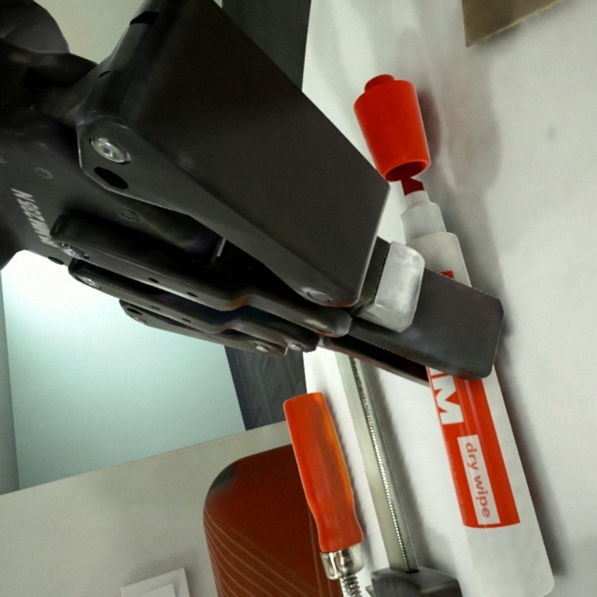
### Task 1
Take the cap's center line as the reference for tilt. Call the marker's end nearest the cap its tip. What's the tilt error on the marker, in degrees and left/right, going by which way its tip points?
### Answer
2° right
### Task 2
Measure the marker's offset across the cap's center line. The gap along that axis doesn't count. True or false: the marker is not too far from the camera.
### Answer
False
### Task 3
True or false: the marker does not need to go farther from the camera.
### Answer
True
